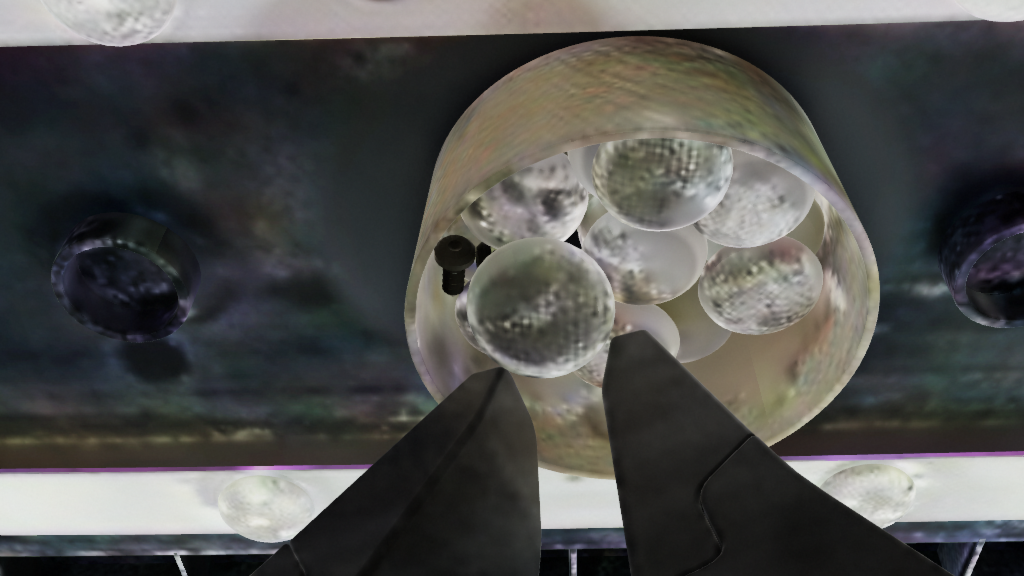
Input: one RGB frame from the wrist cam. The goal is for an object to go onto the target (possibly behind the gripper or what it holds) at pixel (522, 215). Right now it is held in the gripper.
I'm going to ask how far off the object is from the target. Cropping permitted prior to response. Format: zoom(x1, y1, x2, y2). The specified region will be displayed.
zoom(370, 100, 680, 410)
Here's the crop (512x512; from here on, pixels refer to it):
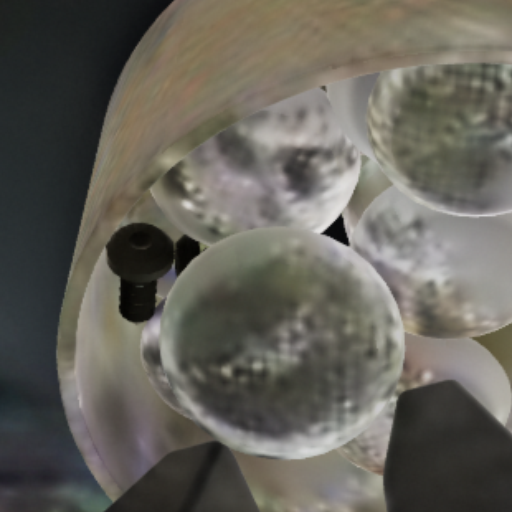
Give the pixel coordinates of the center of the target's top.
(251, 191)
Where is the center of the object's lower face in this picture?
(282, 340)
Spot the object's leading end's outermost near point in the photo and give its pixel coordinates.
(287, 222)
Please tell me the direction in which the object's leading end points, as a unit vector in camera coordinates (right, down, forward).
[0.11, -0.33, 0.94]
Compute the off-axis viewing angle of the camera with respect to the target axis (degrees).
36
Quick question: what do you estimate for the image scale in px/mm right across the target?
14.1
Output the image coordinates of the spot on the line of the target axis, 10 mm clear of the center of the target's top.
(250, 280)
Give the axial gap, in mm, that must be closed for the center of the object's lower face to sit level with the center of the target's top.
15.3 mm
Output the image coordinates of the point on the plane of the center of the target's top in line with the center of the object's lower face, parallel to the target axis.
(281, 197)
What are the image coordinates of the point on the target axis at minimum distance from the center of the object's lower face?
(249, 333)
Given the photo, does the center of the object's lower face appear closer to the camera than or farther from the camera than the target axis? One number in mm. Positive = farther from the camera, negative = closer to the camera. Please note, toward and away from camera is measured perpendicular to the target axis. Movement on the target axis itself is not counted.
+0.6
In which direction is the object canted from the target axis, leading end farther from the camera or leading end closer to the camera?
farther
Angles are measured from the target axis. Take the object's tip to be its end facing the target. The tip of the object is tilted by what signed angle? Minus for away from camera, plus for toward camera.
-21°
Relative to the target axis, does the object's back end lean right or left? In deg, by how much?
5 deg left
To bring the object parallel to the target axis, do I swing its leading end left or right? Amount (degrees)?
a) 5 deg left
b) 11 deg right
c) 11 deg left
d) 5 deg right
a
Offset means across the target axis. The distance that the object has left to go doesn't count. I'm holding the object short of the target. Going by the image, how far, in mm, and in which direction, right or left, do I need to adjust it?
2.1 mm, left
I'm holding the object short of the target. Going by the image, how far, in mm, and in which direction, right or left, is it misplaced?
2.1 mm, right
